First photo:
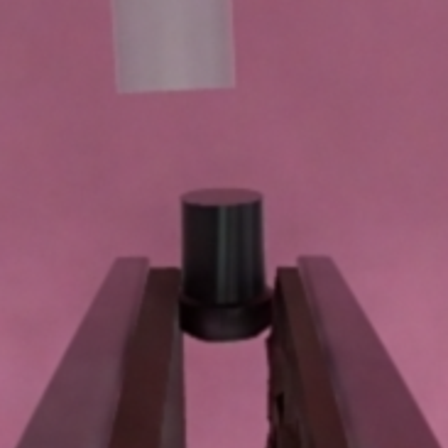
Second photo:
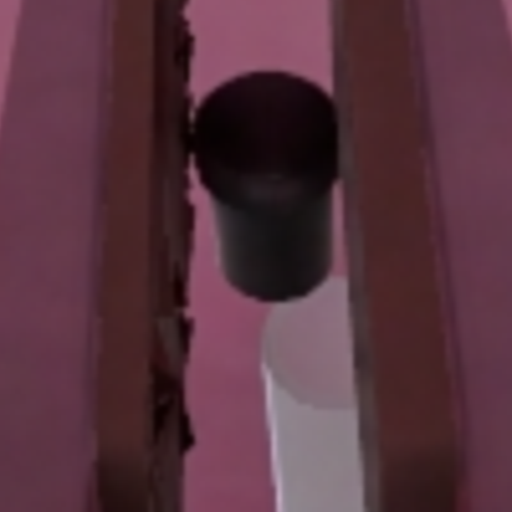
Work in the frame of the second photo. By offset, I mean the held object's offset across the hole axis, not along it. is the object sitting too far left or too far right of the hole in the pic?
too far left
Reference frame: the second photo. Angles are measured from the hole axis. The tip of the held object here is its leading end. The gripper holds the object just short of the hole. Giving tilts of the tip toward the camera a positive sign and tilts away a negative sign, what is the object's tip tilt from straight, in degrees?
+4°
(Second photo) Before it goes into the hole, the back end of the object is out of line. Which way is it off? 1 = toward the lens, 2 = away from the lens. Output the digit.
2
